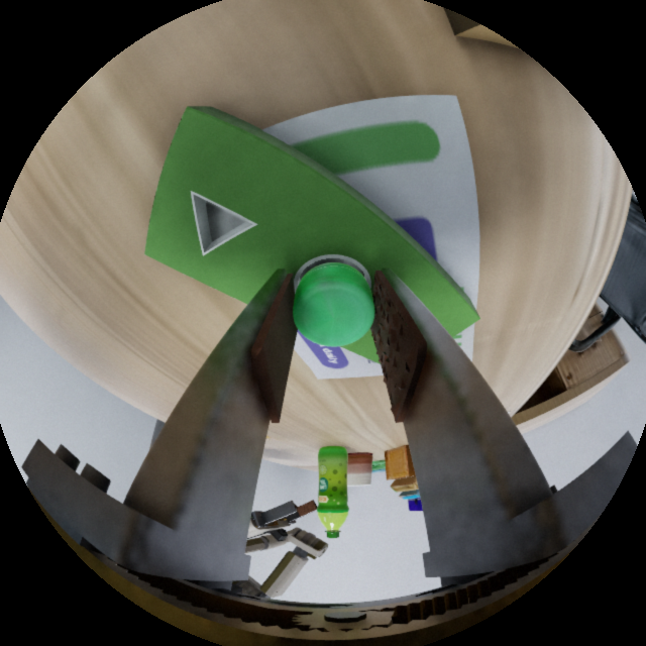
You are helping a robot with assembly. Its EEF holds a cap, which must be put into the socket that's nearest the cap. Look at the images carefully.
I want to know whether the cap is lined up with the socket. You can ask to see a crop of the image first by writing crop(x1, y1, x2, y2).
crop(260, 200, 410, 350)
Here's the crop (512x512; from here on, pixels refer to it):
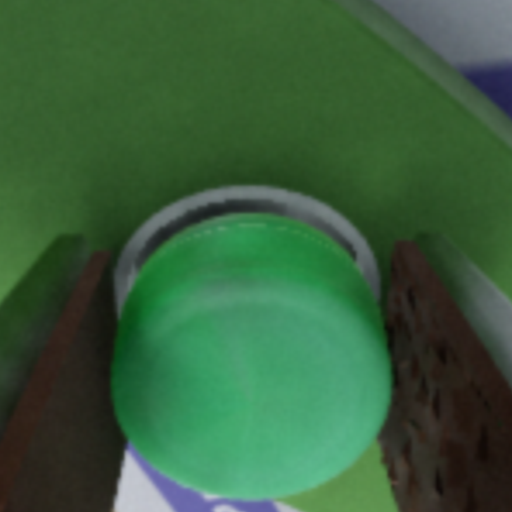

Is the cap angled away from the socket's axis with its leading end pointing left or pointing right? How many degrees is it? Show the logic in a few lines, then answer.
Leading end at [250, 326]
10 mm back along its center line: [251, 374]
If it were straight, that would be at [252, 387]
The difference has a component of 0.3 px left
At about 9.31 px/mm, that's 0.3 / 9.31 = 0.0 mm
Its back end leans asin(0.0 / 10) = 0° that way
Answer: 0°

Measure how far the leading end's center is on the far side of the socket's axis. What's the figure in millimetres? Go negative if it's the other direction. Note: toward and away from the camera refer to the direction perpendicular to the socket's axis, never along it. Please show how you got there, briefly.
Leading end at [250, 326], socket at [246, 298]
Gap along the axis ≈ 9.8 mm
Pushed straight in, it lands at [248, 275]
Its miss has a component of 23.8 px towards the camera
Scale that way ≈ 6.02 px/mm
Offset = 23.8 / 6.02 = 4.0 mm
Answer: -4.0

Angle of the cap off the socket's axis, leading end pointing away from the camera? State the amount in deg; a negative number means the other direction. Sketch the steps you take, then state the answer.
If it were straight, the cap would be seen about 42° from end-on
It's seen about 31° from end-on
Its back end leans 42 - 31 = 11° towards the camera, so its leading end points away from the camera
Answer: 11

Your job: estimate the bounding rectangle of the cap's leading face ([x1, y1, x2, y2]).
[126, 212, 374, 423]

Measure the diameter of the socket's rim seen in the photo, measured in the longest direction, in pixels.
238

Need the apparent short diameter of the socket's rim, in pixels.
181

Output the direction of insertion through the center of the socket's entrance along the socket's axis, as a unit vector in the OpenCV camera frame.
[0.01, -0.75, 0.66]

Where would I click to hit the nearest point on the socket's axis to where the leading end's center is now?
[248, 350]
